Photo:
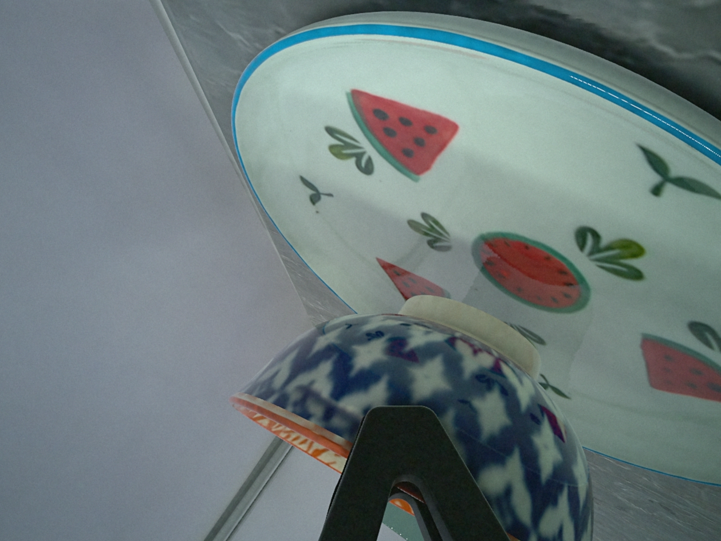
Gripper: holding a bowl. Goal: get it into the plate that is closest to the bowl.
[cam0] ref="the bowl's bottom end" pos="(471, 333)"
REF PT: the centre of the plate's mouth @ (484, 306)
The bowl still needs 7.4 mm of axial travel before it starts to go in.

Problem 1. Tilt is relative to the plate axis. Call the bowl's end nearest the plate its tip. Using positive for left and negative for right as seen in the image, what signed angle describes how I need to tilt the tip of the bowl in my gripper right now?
-6.1°
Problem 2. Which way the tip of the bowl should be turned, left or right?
It should be turned to the right.
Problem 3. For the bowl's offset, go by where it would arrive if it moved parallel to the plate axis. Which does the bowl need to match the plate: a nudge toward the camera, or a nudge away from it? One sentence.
It needs a nudge toward the camera.
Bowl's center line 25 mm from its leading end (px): (440, 398)
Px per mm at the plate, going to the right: 3.1
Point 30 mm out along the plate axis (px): (437, 380)
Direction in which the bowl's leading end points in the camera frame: [0.47, -0.82, 0.33]
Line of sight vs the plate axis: 66.9 degrees
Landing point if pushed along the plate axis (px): (481, 316)
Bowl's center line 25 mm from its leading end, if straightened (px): (433, 394)
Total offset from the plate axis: 8.7 mm
